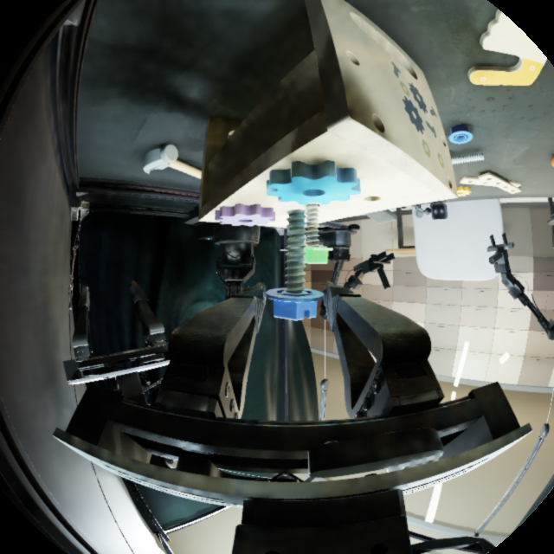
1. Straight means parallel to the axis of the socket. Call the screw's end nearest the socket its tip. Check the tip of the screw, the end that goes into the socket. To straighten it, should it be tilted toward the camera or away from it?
Away from it
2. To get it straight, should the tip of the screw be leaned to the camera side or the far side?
Lean it 5° to the far side.
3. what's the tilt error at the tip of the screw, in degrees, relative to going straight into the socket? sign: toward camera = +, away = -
+5°
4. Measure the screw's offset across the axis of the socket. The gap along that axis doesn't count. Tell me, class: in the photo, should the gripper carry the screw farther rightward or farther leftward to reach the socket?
It should carry it farther rightward.
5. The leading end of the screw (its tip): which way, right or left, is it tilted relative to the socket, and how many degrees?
Right, 2°
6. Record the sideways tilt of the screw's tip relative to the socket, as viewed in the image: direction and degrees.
Right, 2°
